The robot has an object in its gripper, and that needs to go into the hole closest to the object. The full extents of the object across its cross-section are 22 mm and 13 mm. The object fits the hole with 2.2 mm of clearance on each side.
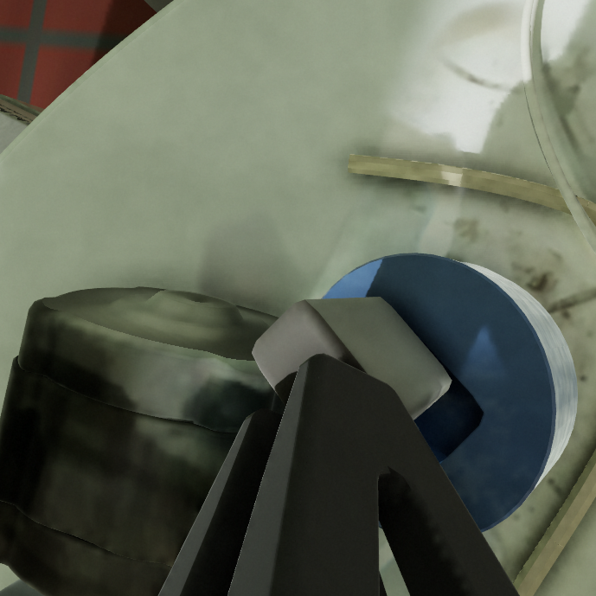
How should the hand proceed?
Swing the object's tail end 4 degrees toward the top of the picture and 4 degrees further from the camera, pivoting on its leading end. Roll it 3 degrees anticlockwise, as seen from its tail end. Move the object 6 mm toward the bottom of the picture. Then guide it straight in.

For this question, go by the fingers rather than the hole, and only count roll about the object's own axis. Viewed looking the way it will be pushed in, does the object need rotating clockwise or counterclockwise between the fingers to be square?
clockwise

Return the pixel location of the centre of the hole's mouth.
[408, 389]

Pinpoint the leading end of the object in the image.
[394, 356]

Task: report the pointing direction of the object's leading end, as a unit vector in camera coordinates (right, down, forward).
[0.43, 0.14, 0.89]

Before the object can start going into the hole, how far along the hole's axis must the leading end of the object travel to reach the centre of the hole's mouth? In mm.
2 mm

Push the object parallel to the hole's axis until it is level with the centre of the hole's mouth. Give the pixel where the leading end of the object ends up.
[398, 356]

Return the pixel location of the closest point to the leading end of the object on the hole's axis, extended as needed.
[405, 390]

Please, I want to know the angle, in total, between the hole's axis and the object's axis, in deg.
6 degrees
